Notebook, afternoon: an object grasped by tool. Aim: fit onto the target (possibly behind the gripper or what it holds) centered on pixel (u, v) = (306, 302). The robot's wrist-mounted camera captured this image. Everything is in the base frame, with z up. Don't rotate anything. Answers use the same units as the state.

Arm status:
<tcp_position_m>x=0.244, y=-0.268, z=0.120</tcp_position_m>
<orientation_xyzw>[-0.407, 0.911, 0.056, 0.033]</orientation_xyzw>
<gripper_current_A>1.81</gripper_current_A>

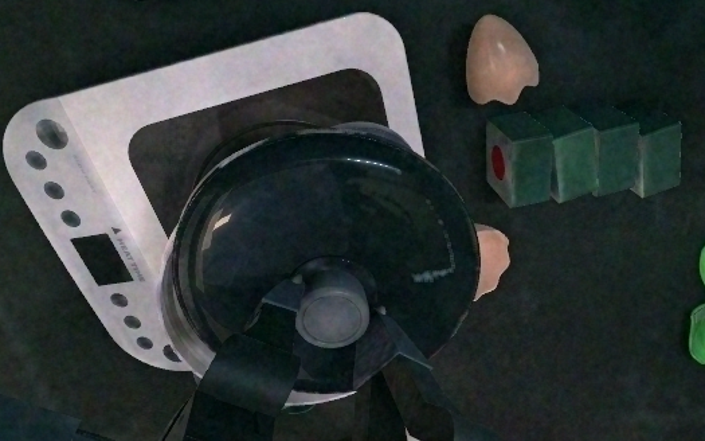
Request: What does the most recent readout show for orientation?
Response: [-0.407, 0.911, 0.056, 0.033]
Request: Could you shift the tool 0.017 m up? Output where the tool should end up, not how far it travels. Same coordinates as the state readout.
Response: x=0.244, y=-0.268, z=0.137
